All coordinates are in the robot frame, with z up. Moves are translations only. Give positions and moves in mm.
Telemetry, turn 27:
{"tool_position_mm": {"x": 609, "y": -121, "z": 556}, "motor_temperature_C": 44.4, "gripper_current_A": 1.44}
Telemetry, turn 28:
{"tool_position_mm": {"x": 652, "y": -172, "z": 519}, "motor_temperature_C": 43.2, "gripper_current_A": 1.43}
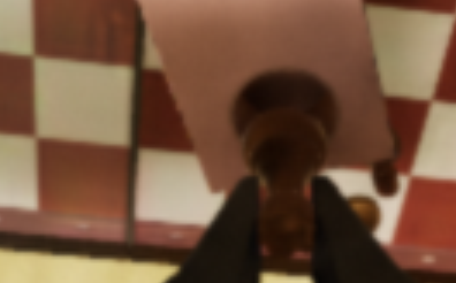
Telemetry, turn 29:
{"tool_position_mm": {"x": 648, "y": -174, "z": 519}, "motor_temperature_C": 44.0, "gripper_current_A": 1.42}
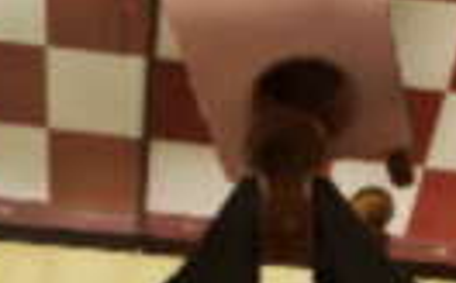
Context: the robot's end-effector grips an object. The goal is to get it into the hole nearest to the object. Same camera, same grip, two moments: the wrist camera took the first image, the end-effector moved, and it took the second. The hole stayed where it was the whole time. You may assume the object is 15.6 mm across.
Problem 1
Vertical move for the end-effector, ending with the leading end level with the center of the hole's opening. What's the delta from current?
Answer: {"x": 0, "y": 0, "z": -8}
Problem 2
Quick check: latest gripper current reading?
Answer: 1.42 A
